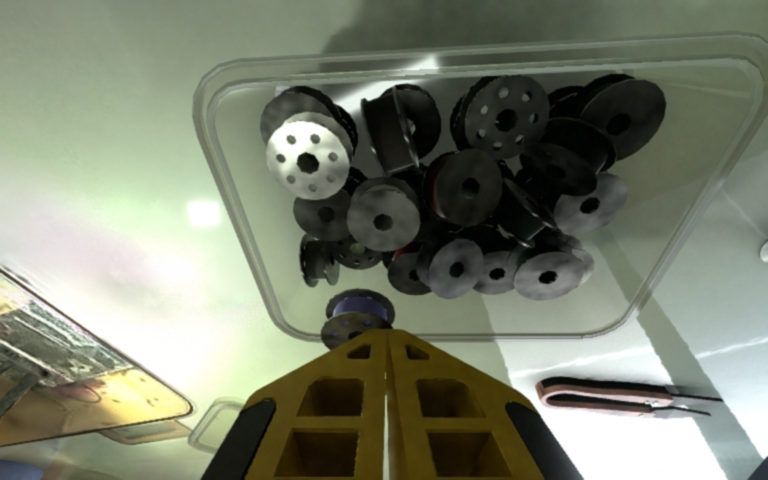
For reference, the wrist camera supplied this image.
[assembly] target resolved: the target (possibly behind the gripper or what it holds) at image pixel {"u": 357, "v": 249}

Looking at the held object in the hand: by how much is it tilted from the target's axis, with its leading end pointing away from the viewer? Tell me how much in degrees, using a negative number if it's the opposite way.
0
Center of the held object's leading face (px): (360, 313)
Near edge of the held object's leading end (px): (364, 288)
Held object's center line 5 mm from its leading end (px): (359, 326)
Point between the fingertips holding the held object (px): (385, 341)
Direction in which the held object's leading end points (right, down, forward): [0.02, -0.59, 0.80]
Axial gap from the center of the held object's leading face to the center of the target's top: 30 mm
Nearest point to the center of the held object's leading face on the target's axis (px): (347, 310)
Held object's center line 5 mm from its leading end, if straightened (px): (359, 326)
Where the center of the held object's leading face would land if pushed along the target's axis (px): (368, 251)
